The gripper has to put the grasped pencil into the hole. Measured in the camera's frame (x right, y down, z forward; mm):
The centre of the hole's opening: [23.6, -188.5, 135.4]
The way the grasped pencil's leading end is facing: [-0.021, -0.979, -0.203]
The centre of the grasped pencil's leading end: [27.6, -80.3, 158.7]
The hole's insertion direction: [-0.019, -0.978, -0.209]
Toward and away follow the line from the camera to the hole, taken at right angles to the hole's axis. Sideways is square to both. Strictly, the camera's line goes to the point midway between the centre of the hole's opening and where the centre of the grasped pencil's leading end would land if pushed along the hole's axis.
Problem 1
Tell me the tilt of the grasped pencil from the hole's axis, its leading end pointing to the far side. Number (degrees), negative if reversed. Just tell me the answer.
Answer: 0
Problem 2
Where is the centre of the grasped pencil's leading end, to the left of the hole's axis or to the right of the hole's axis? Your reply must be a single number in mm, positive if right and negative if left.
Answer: 1.8
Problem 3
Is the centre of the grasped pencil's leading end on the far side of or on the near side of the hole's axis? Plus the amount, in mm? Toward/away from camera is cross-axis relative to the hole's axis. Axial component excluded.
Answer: far side, 0.4 mm
